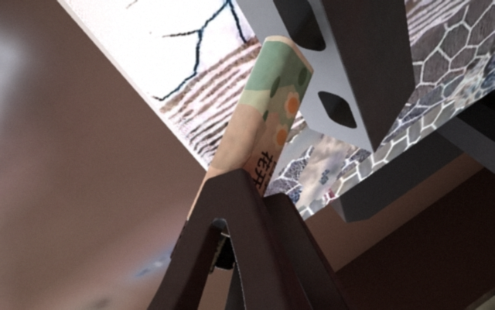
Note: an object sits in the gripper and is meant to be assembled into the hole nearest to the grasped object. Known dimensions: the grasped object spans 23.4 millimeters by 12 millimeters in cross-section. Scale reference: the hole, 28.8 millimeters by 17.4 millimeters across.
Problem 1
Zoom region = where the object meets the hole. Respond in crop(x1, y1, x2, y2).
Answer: crop(70, 0, 360, 290)
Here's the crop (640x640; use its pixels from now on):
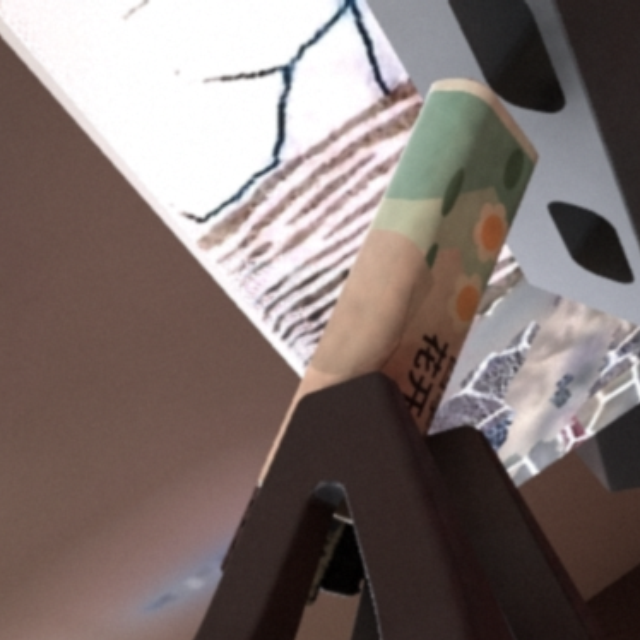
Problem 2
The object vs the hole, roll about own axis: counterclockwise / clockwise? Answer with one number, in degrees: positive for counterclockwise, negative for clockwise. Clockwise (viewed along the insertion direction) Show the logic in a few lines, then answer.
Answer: Across its leading end, its midline runs from (458, 120) to (518, 120)
Matched to the hole, that would run from (457, 119) to (519, 122)
So it's rolled about 4° counterclockwise
So: 4
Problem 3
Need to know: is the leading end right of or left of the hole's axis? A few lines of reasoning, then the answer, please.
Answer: Leading end at (487, 120), hole at (507, 50)
Gap along the axis ≈ 13.6 mm
Pushed straight in, it lands at (532, 59)
Its miss has a component of 25.1 px right
Scale that way ≈ 5.97 px/mm
Offset = 25.1 / 5.97 = 4.2 mm
So: Right
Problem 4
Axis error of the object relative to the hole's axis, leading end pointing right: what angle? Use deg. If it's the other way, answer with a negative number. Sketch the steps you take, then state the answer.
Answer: Leading end at (487, 120)
30 mm back along its center line: (419, 284)
If it were straight, that would be at (383, 264)
The difference has a component of 39.9 px right
At about 6.37 px/mm, that's 39.9 / 6.37 = 6.3 mm
Its tail end leans asin(6.3 / 30) = 12° that way, so its leading end points left
So: -12
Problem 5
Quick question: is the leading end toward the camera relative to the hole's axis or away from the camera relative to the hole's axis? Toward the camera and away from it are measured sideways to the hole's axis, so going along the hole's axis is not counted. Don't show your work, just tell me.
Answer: Toward
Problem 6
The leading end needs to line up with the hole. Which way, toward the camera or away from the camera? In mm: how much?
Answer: 2.7 mm away
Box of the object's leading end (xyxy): [433, 74, 540, 160]
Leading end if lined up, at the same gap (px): (463, 111)
